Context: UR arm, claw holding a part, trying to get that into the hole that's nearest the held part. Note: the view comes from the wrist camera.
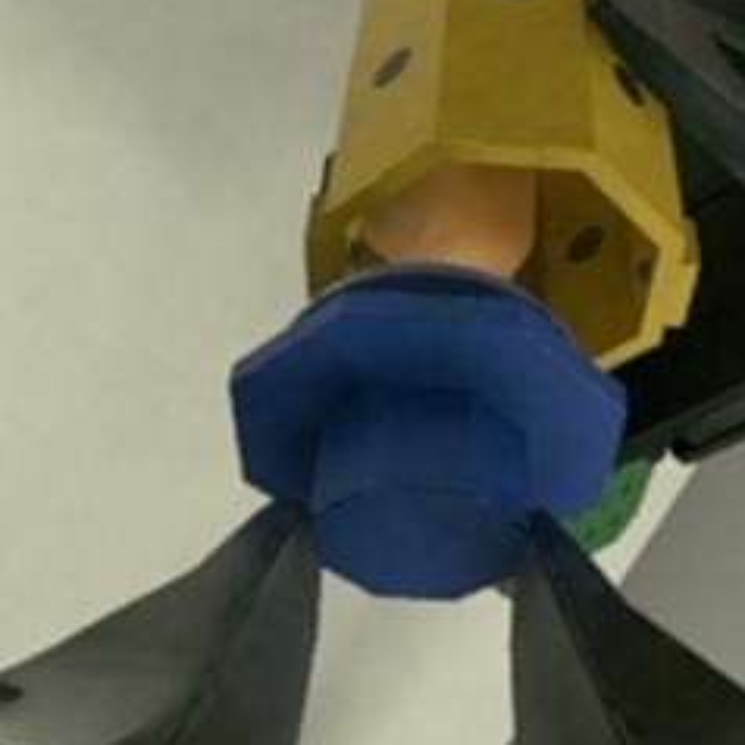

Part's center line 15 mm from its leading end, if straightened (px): [423, 450]
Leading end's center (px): [430, 357]
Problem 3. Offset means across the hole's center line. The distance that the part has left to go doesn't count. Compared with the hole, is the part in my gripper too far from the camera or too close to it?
It's too far from the camera.
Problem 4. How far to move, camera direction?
5 mm toward the camera.
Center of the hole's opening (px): [498, 283]
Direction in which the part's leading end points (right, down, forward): [0.04, -0.73, 0.68]
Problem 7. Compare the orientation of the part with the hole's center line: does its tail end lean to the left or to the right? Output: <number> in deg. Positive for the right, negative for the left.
0
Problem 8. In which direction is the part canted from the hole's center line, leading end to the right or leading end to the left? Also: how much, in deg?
0°
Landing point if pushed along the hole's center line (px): [433, 306]
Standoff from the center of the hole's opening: 9 mm
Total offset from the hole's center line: 10 mm
